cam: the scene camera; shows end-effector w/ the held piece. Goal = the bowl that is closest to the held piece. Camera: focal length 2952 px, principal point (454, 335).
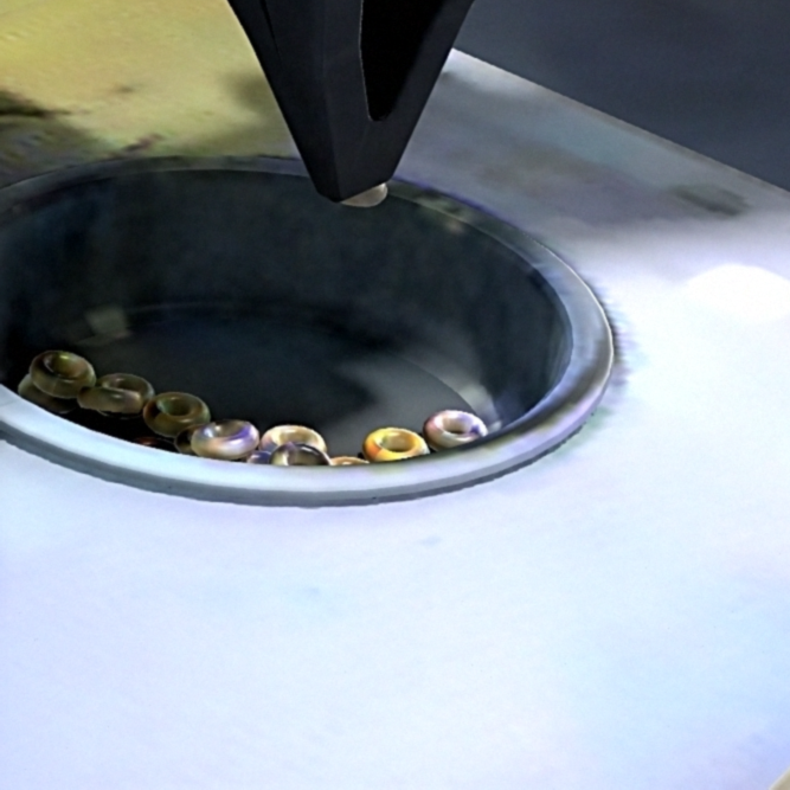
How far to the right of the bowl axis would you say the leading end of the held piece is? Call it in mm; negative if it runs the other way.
13.1
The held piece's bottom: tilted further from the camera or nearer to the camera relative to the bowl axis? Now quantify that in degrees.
nearer, 6 degrees
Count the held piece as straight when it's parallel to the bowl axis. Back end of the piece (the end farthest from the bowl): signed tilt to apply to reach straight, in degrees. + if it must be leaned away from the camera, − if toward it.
-6°
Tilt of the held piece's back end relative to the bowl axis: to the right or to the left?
right
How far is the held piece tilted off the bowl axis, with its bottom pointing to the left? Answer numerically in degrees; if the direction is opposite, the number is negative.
5
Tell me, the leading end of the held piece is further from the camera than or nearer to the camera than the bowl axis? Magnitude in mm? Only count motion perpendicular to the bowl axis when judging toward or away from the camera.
further, 12.9 mm
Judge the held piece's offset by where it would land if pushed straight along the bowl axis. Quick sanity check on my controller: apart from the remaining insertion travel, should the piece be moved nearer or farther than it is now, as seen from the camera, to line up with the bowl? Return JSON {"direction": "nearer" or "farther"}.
{"direction": "nearer"}
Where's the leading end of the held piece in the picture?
(351, 196)
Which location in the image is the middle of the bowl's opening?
(261, 303)
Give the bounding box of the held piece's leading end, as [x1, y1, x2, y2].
[318, 183, 384, 208]
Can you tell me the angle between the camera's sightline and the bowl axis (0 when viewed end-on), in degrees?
63 degrees
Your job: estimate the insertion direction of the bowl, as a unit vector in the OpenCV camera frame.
[-0.11, 0.88, 0.46]
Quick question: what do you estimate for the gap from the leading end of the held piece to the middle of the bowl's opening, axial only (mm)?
15.1 mm
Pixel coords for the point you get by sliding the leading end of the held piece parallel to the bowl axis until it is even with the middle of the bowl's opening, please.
(342, 276)
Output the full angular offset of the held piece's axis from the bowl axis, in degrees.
8 degrees
